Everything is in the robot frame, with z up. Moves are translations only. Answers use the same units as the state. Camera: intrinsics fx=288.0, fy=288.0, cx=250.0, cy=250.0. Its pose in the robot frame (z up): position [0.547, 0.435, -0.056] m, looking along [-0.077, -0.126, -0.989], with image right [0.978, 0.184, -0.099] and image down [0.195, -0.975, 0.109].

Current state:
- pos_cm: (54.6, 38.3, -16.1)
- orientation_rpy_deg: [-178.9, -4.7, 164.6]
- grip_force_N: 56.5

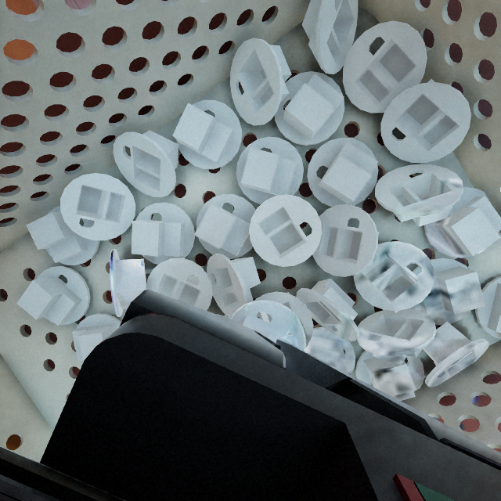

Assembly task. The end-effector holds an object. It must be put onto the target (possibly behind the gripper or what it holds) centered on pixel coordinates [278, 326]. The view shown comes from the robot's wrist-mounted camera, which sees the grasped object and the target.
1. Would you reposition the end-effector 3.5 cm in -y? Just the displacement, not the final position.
(0.0, -3.5, 0.0)
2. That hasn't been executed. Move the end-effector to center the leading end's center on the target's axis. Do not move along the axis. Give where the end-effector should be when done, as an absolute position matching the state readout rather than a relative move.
(55.2, 38.2, -16.1)
